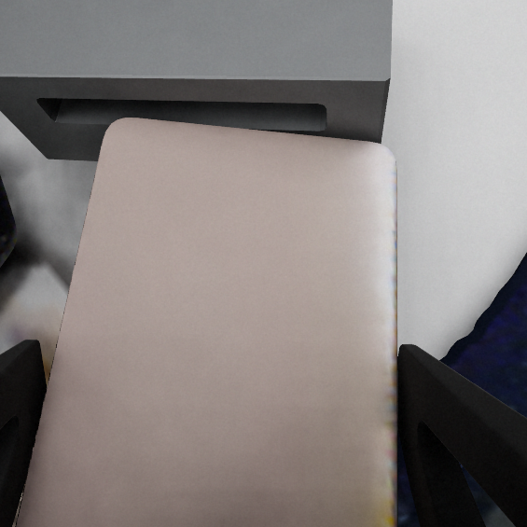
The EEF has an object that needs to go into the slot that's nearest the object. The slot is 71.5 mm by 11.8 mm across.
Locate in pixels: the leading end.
(250, 136)
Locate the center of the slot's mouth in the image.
(177, 114)
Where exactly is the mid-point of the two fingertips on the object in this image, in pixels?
(219, 365)
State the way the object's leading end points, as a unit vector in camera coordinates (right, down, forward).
[0.12, -0.92, 0.38]
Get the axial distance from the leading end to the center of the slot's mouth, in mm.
1 mm
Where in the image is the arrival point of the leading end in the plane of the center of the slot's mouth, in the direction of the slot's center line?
(251, 130)
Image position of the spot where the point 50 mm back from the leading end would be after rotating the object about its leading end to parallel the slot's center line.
(221, 343)
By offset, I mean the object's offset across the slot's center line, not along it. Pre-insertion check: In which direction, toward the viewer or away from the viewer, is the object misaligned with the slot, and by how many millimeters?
Away from the viewer, 2 mm
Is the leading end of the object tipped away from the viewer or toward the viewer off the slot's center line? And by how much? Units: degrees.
toward, 1°
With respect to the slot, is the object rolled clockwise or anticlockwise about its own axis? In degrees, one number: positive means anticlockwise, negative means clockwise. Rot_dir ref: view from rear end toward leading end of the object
-10
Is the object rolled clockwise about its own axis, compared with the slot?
yes
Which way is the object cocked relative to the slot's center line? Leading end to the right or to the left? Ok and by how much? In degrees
left, 1°
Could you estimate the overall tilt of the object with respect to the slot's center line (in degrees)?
2°
